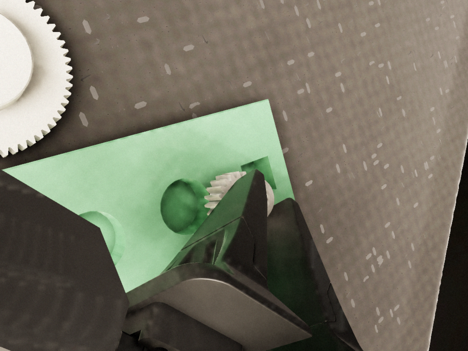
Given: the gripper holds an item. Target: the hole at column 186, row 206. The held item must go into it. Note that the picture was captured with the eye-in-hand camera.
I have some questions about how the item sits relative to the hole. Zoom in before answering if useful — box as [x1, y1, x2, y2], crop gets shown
[140, 120, 300, 280]
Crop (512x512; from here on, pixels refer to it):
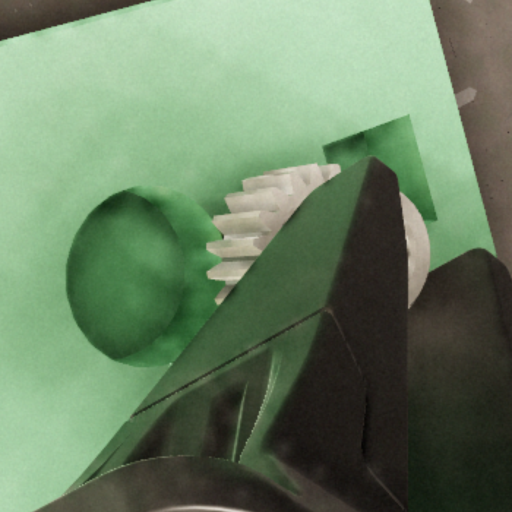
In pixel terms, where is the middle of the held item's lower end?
x=280, y=258
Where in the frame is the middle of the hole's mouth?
x=150, y=276
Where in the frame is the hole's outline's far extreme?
x=228, y=278
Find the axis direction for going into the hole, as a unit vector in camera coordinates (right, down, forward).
[-0.55, 0.04, 0.83]
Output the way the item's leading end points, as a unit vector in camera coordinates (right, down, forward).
[-0.59, 0.09, 0.80]
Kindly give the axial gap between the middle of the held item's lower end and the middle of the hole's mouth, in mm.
9.2 mm
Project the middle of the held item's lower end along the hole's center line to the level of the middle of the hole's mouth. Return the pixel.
x=244, y=257
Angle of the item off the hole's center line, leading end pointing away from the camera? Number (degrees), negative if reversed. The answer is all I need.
-3
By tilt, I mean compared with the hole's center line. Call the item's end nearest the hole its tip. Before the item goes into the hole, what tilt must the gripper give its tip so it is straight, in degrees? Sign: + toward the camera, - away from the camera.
-3°
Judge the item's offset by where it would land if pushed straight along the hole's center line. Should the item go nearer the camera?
Yes
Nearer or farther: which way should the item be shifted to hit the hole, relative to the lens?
Nearer
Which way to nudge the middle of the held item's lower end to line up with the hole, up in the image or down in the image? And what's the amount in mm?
Down, 2.8 mm
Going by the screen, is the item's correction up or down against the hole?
The correction is down on the screen.
